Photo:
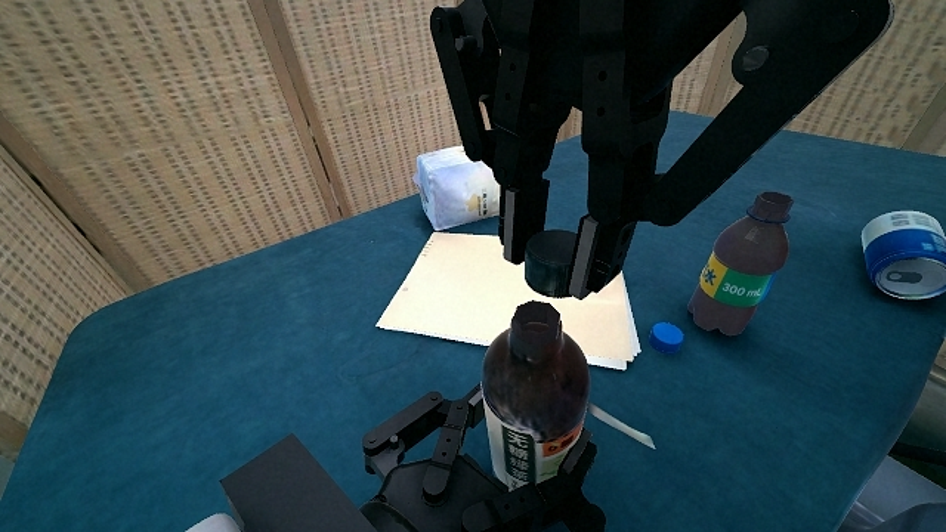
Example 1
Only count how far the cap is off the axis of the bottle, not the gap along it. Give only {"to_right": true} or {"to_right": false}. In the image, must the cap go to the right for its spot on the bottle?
{"to_right": false}

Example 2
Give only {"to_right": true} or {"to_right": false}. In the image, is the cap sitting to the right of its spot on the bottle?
{"to_right": true}

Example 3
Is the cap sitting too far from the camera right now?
Yes

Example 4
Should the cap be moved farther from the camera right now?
No
